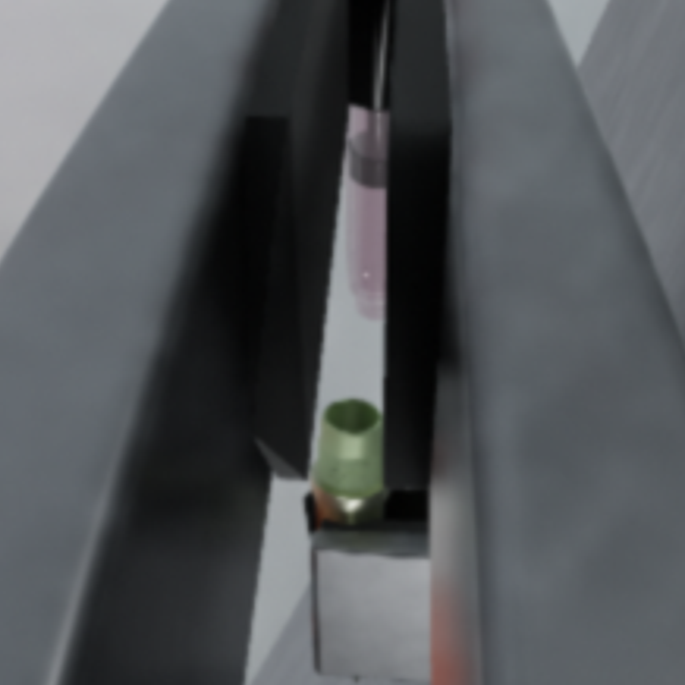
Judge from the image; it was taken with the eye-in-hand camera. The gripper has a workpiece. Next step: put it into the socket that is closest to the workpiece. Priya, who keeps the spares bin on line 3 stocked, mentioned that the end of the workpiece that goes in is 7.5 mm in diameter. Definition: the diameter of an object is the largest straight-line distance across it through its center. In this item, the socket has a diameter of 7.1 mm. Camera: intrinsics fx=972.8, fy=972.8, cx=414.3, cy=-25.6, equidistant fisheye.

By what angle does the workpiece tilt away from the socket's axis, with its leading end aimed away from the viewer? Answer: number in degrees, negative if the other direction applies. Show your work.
If it were straight, the workpiece would be seen about 59° from end-on
It's seen about 47° from end-on
Its tail end leans 59 - 47 = 12° toward the viewer, so its leading end points away from the viewer
Answer: +12

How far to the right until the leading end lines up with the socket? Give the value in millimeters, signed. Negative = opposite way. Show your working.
Leading end at (377, 304), socket at (352, 416)
Gap along the axis ≈ 20.7 mm
Pushed straight in, it lands at (371, 437)
Its miss has a component of 20.1 px to the right
Scale that way ≈ 7.68 px/mm
Offset = 20.1 / 7.68 = 2.6 mm
Answer: -2.6

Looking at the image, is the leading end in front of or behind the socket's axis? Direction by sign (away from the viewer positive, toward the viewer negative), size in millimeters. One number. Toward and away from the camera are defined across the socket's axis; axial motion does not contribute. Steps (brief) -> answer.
Leading end at (377, 304), socket at (352, 416)
Gap along the axis ≈ 20.7 mm
Pushed straight in, it lands at (371, 437)
Its miss has a component of 20.3 px toward the viewer
Scale that way ≈ 4.63 px/mm
Offset = 20.3 / 4.63 = 4.4 mm
Answer: -4.4

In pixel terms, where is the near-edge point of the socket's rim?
(351, 432)

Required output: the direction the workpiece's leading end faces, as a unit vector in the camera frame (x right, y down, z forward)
[-0.03, 0.92, 0.40]

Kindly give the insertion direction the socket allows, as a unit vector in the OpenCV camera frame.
[-0.05, 0.98, 0.21]

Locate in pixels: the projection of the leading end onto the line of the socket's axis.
(356, 285)
